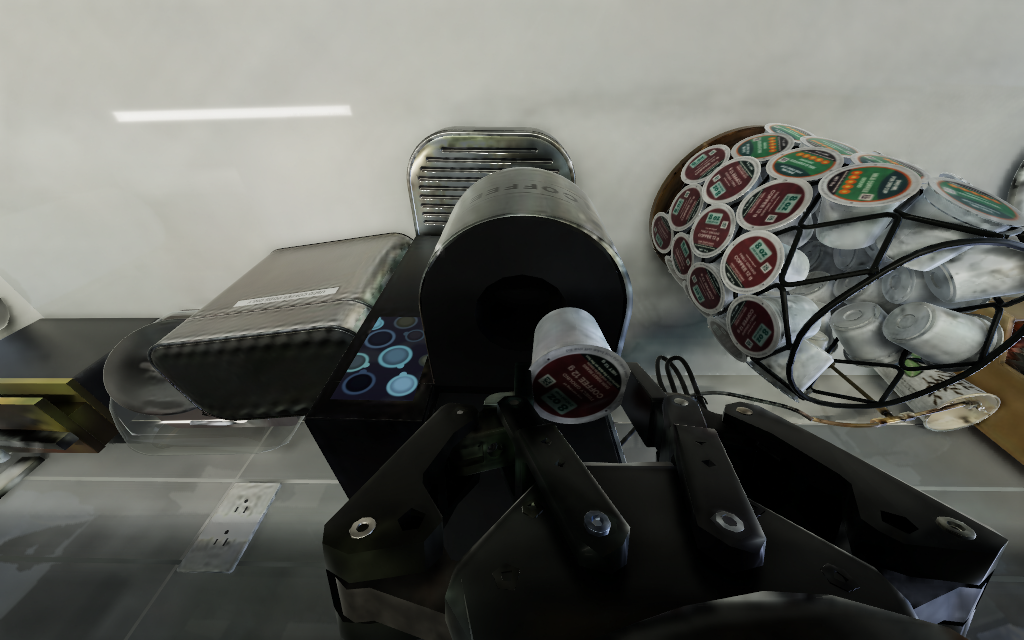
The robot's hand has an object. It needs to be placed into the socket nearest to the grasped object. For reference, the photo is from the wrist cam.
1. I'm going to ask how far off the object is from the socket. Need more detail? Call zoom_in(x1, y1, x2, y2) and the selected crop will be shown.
zoom_in(380, 170, 660, 450)
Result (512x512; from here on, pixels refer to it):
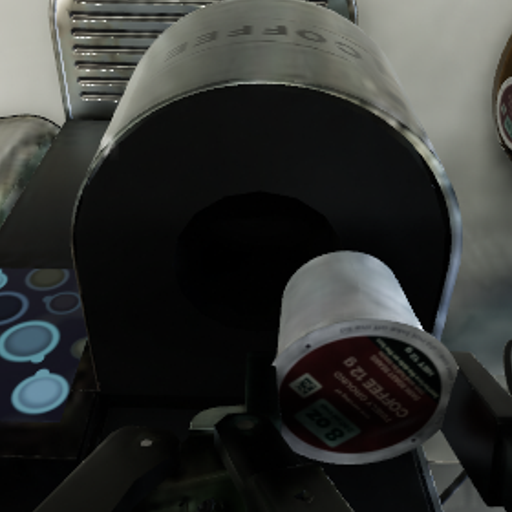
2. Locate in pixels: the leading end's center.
(339, 296)
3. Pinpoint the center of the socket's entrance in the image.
(258, 266)
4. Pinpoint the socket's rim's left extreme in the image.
(173, 273)
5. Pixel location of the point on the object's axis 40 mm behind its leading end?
(356, 385)
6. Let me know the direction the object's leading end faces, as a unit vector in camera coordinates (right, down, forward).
[0.02, -0.55, 0.84]
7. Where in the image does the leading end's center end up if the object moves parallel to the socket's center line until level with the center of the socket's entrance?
(336, 277)
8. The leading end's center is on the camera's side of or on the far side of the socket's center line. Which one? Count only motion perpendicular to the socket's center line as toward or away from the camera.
Far side
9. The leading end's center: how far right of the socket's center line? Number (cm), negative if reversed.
2.49
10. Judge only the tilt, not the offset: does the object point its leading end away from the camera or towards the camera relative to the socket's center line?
Away
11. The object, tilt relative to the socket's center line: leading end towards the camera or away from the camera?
Away
